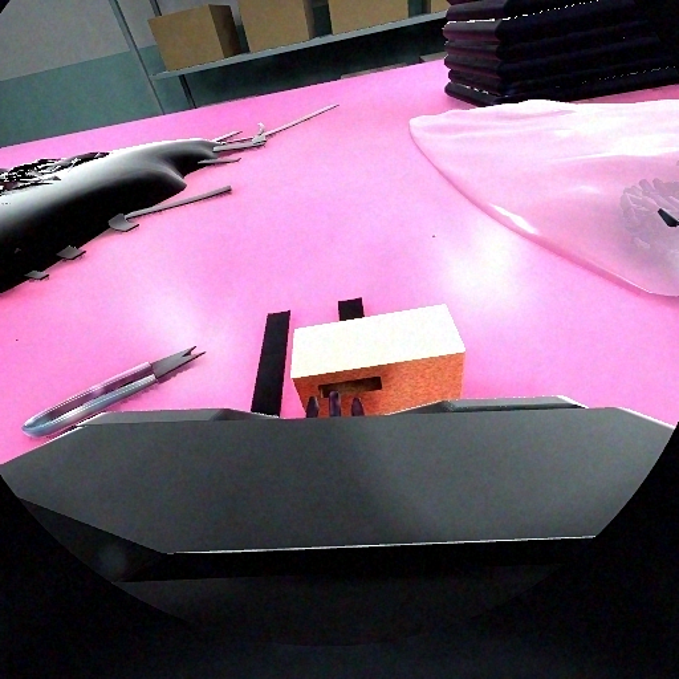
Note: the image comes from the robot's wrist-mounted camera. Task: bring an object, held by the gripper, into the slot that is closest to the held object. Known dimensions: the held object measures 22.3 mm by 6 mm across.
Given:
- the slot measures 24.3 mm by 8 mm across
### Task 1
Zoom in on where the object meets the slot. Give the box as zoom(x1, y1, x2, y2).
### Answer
zoom(270, 310, 430, 470)
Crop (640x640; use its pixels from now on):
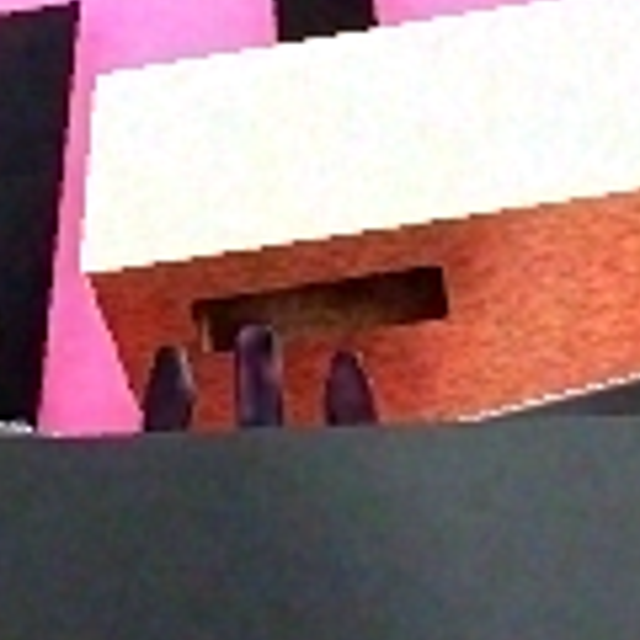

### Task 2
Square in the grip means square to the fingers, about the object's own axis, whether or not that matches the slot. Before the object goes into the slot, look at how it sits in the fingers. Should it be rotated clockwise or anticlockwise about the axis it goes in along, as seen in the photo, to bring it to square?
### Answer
It should be rotated anticlockwise.

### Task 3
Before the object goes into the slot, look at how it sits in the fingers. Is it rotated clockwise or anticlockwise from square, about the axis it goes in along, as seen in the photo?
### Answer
It's rotated clockwise from square.

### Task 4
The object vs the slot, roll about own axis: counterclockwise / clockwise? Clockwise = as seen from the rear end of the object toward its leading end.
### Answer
clockwise

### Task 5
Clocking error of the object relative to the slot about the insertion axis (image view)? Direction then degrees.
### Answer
CW 15 deg

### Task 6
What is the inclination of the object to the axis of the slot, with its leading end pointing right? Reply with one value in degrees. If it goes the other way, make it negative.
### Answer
0

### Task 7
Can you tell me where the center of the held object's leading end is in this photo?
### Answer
x=257, y=335

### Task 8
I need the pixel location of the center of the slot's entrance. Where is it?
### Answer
x=320, y=310

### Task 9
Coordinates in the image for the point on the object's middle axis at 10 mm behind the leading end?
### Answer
x=260, y=423

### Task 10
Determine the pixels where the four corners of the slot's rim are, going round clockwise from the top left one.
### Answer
x=187, y=302, x=441, y=263, x=449, y=318, x=205, y=354

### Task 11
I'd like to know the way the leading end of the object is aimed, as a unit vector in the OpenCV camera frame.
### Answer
[-0.04, -0.68, 0.74]

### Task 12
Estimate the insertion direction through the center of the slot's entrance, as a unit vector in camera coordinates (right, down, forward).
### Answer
[-0.04, -0.66, 0.75]

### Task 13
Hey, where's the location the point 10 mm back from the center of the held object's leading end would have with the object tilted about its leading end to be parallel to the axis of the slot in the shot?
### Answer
x=260, y=422

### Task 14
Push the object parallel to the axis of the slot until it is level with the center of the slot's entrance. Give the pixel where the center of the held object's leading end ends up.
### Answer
x=256, y=312
